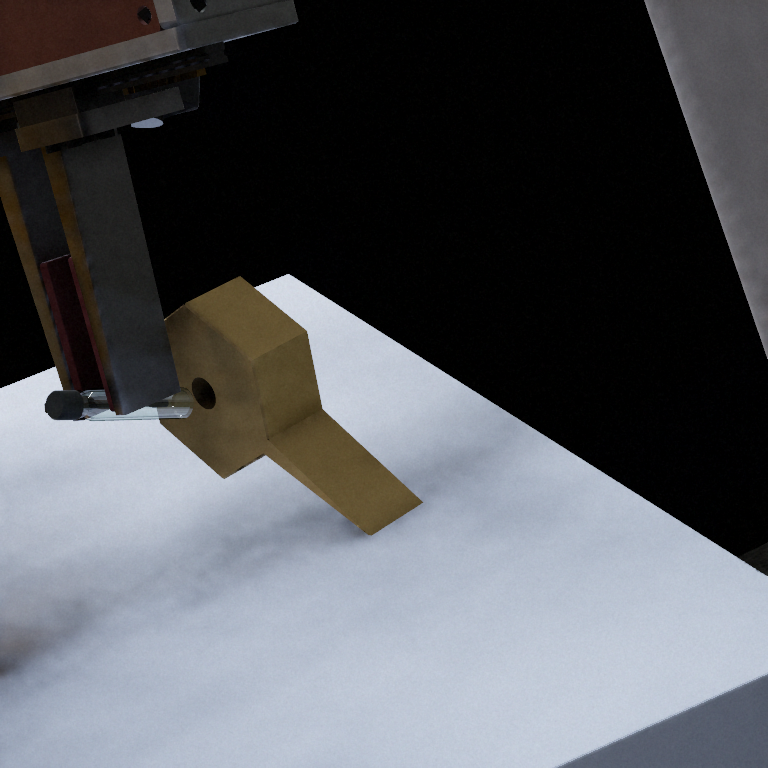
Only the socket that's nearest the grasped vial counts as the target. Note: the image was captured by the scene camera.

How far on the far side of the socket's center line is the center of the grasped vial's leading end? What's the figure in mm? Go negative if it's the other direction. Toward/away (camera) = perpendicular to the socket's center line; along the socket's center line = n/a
-1
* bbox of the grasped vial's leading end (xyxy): [173, 387, 195, 418]
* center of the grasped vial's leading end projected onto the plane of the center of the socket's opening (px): [204, 391]

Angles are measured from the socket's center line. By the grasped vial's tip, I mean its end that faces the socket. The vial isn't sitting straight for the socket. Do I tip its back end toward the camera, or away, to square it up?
Away

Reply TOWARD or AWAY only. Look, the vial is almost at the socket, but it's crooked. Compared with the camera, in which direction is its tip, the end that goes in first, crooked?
AWAY
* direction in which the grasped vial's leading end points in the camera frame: [0.64, -0.01, 0.77]
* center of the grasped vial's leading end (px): [184, 402]
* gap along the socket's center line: 8 mm

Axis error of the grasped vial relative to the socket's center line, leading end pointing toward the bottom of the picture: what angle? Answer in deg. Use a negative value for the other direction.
19.0

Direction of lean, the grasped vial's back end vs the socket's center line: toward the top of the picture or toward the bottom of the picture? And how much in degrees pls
up, 19.0°
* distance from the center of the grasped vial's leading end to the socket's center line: 1 mm
